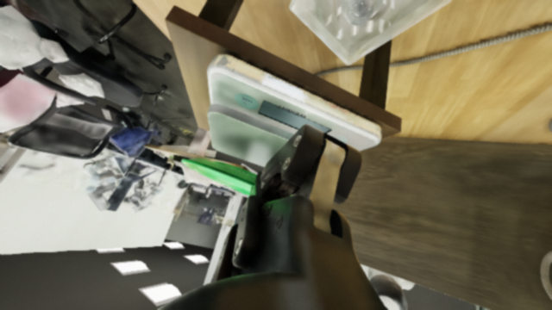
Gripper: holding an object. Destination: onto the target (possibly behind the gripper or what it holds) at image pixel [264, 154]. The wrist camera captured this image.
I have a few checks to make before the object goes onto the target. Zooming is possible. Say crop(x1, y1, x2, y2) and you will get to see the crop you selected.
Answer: crop(170, 0, 440, 270)
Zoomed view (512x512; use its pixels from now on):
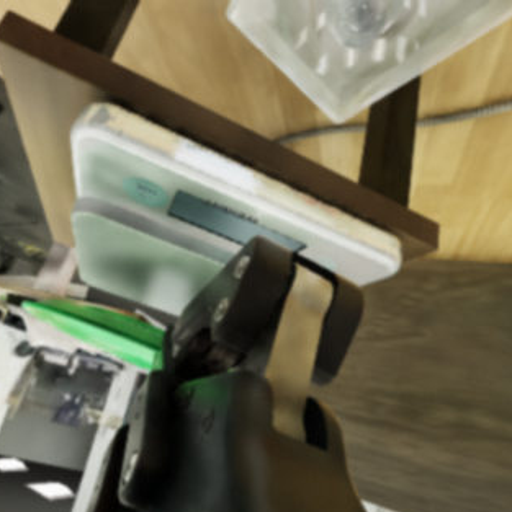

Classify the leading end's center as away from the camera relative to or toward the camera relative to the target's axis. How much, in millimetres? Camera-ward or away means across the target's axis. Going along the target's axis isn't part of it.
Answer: Can't tell exactly from this view: probably between 8.0 mm toward and 10.0 mm away. A closer look or another angle would help.

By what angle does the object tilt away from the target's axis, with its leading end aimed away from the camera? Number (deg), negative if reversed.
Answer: 0

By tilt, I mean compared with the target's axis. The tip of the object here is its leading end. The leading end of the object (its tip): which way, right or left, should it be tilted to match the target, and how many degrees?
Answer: Left, 6°

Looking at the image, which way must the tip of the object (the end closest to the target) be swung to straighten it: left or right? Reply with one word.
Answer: left
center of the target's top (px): (179, 293)
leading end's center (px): (158, 342)
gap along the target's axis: 39.0 mm
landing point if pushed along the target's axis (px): (174, 292)
